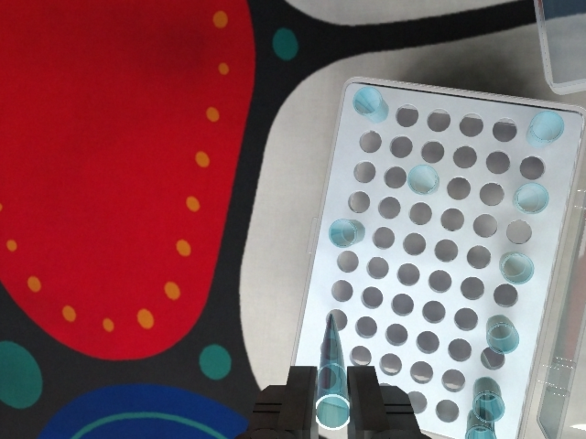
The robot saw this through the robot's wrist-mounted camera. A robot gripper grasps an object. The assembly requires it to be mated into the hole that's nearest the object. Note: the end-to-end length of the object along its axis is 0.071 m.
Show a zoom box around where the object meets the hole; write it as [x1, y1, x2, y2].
[290, 270, 390, 370]
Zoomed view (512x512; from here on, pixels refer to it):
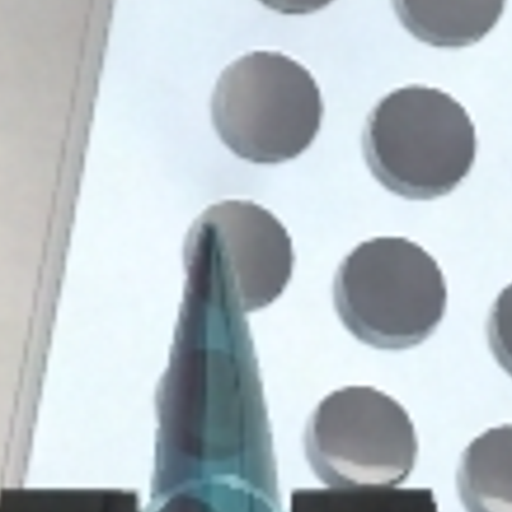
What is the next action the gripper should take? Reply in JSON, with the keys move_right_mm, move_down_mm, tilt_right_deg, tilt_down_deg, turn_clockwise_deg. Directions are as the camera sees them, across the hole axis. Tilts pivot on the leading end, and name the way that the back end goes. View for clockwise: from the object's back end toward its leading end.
{"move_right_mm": 1.6, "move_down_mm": 1.7, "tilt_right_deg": -12, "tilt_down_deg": -8, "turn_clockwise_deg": 0}
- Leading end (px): [211, 231]
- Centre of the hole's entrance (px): [237, 255]
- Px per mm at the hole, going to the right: 14.4
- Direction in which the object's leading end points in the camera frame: [0.06, -0.16, 0.99]
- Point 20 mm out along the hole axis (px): [171, 312]
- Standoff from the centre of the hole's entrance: 1 mm
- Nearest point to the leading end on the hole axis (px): [234, 258]
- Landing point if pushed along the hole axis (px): [214, 229]
